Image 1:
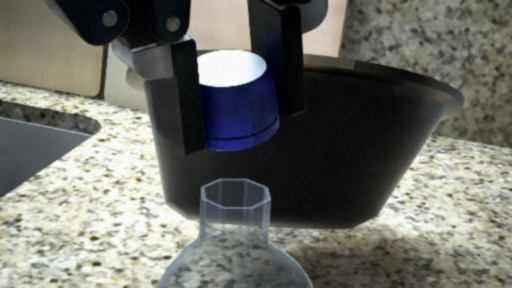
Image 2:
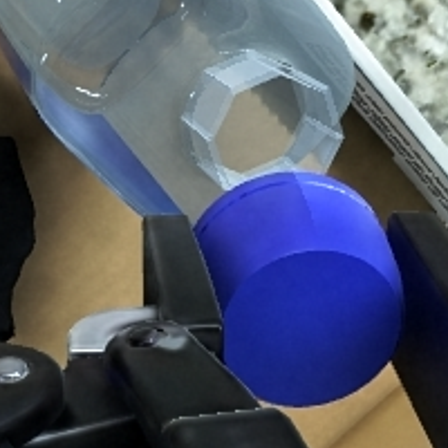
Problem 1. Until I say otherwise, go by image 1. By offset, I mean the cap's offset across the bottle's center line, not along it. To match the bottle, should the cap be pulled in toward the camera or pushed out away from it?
Pushed out
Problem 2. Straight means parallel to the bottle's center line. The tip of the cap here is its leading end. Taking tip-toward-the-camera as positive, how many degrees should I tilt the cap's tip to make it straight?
9 degrees
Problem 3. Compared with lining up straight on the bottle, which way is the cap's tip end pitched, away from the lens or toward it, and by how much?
Away from the lens, 9°
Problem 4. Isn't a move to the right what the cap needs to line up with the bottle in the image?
Yes
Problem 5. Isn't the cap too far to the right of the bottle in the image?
No
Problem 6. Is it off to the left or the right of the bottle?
left
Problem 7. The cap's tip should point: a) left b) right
a
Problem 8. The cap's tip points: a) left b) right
b
